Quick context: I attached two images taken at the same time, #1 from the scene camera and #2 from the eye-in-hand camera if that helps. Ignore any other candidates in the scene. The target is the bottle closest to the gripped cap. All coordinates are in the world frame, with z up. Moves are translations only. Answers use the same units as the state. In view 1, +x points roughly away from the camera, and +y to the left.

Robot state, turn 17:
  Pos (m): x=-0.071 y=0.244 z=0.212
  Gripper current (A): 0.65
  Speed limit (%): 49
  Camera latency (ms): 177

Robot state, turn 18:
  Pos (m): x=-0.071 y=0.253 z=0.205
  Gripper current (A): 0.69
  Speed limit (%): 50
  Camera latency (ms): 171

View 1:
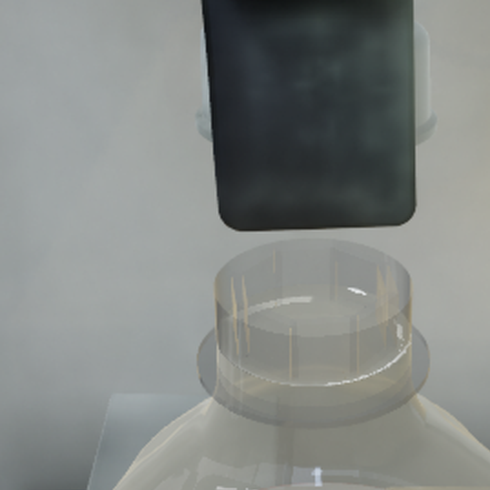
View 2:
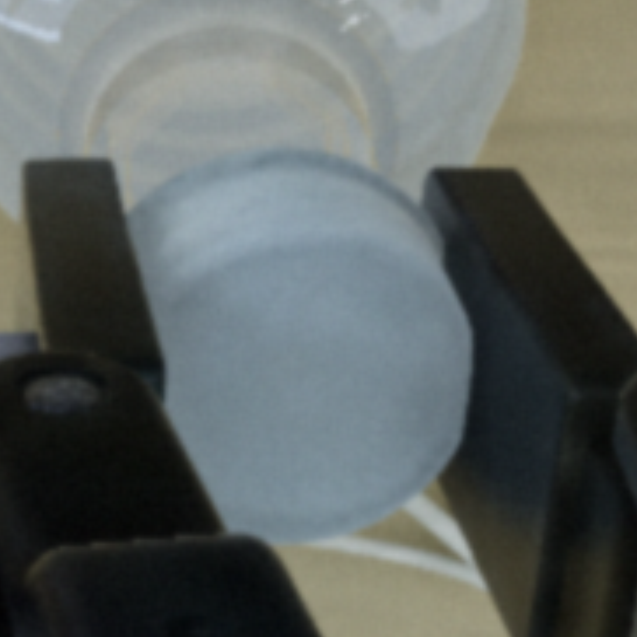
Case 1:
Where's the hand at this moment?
x=-0.071 y=0.253 z=0.205

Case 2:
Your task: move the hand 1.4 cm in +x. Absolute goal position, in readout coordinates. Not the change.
x=-0.057 y=0.253 z=0.205

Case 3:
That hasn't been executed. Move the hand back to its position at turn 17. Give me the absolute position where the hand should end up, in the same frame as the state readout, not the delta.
x=-0.071 y=0.244 z=0.212

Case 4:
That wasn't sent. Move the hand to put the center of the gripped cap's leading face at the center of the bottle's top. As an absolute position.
x=-0.073 y=0.253 z=0.184

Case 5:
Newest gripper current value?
0.69 A
